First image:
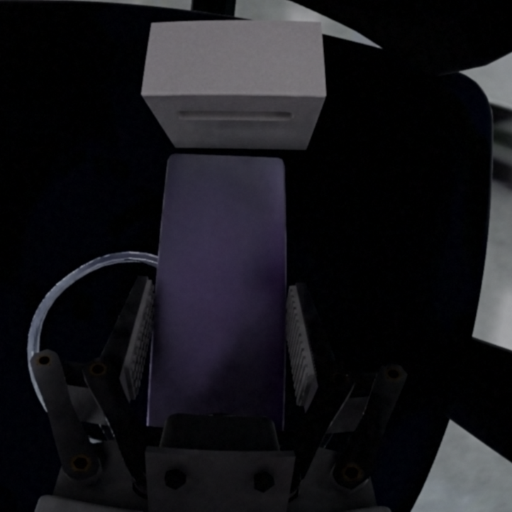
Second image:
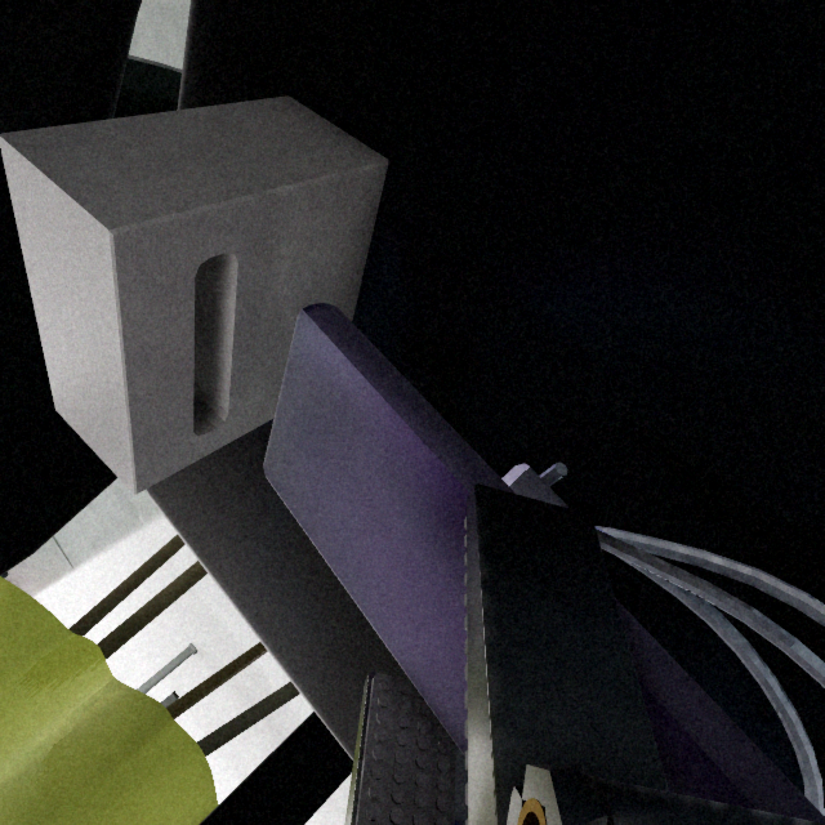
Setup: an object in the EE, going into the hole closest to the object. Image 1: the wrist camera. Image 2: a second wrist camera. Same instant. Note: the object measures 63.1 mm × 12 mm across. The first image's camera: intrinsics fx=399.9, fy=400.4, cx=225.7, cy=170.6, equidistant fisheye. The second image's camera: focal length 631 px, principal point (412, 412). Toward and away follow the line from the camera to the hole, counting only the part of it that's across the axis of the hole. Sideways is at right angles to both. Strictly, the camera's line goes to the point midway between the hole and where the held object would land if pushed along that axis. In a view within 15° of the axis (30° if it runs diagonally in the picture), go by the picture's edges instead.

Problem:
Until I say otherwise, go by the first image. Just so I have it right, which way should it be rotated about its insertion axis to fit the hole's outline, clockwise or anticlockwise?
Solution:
Anticlockwise

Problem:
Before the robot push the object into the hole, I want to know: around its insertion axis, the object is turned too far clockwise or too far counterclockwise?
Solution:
Too far clockwise

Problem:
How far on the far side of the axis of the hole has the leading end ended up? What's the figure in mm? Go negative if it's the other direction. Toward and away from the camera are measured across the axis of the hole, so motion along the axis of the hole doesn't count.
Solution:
11

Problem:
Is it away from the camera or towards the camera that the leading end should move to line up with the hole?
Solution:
towards

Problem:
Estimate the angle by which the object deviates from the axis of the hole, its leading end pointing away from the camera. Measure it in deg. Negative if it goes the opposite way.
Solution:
11

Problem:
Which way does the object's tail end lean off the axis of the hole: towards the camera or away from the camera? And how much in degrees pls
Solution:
towards, 11°

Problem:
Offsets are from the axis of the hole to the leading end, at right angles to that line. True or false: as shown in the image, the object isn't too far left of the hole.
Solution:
False

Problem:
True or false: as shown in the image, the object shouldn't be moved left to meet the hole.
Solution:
True
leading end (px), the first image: (226, 157)
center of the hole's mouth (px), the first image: (233, 115)
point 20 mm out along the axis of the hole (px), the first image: (232, 151)
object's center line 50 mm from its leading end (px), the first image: (222, 247)
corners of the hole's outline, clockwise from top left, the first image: (172, 110), (294, 112), (292, 121), (177, 119)
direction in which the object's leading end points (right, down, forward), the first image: [0.04, -0.90, 0.43]
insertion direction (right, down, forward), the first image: [0.04, -0.97, 0.24]
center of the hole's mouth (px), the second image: (213, 354)
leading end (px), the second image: (291, 390)
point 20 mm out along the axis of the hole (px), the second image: (261, 396)
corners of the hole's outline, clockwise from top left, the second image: (195, 262), (239, 248), (227, 422), (193, 440)
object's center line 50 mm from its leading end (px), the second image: (397, 521)
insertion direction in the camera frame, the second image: [-0.73, -0.59, 0.33]
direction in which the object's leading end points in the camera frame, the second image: [-0.60, -0.65, 0.46]
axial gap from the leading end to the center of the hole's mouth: 20 mm
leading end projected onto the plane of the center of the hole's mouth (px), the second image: (244, 350)
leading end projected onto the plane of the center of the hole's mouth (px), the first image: (228, 122)
